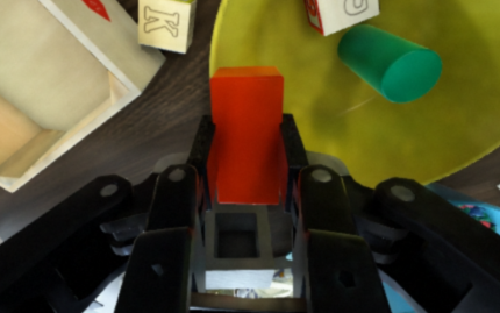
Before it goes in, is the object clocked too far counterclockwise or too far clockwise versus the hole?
clockwise

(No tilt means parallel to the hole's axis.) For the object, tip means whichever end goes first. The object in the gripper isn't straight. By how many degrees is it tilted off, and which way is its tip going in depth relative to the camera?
23°, tip toward the camera

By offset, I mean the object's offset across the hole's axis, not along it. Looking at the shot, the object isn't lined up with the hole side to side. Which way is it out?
Right
